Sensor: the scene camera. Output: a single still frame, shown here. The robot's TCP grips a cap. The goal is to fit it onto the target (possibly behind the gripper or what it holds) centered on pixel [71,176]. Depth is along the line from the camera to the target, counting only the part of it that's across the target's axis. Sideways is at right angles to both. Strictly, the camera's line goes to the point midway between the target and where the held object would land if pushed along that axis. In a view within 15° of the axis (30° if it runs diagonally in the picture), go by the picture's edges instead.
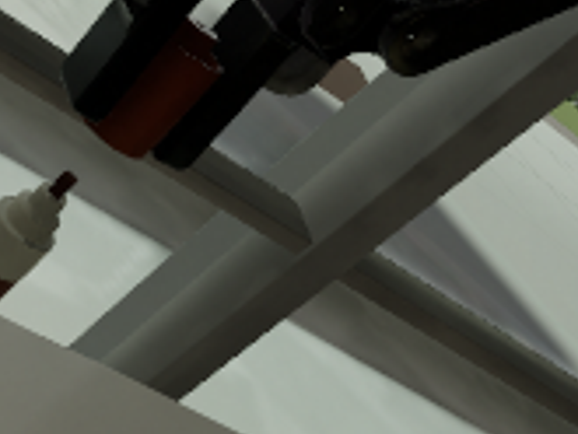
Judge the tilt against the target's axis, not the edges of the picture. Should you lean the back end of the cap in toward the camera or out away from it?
toward

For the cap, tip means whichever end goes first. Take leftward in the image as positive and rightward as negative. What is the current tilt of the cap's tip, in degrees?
-3°
